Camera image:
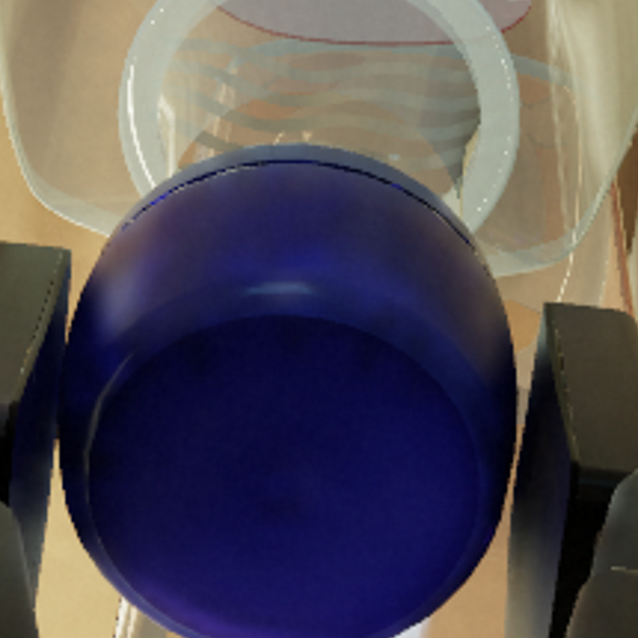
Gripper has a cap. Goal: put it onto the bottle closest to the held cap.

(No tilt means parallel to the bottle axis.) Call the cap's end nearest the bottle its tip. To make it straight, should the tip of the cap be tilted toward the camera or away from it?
The tip should be tilted 3° toward the camera.

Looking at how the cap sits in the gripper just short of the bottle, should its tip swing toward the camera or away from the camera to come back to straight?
Its tip should swing 3° toward the camera.

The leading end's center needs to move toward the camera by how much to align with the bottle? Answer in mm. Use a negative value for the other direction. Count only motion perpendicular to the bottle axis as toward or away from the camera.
0.6

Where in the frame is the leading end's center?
(293, 329)

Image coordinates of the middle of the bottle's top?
(311, 226)

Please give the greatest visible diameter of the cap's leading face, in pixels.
419

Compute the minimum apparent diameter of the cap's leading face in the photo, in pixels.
369

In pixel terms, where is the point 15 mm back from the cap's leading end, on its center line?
(286, 433)

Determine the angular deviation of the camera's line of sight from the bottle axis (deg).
28

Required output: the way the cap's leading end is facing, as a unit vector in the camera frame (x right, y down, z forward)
[0.02, -0.46, 0.89]

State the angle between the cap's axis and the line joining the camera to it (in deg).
28

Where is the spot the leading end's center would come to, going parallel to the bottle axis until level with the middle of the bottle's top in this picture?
(301, 232)

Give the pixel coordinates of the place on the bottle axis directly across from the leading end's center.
(304, 323)
